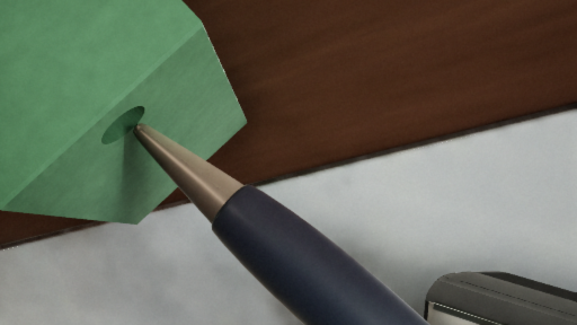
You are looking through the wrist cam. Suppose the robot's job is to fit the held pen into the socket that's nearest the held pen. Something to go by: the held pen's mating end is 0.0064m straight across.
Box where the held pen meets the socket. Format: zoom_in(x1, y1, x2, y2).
zoom_in(50, 60, 290, 300)
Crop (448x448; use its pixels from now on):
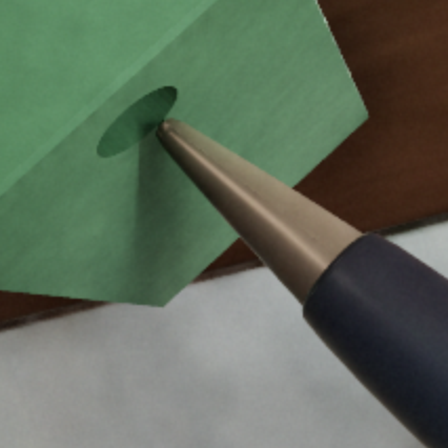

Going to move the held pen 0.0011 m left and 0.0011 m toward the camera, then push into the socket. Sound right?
No. Swing the held pen's back end 5.8 degrees left and 2.0 degrees away from the camera, pivoting on its leading end. Then make that move, and push it straight in.

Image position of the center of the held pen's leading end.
[161, 124]

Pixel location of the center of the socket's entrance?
[137, 122]

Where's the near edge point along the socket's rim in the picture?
[125, 109]

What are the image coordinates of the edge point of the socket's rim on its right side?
[176, 88]

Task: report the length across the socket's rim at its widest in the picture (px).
103

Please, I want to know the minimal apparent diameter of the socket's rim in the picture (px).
33

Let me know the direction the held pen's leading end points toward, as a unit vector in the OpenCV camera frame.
[-0.76, -0.64, 0.13]

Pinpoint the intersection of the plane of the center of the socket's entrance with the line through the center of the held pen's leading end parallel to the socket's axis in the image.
[153, 115]
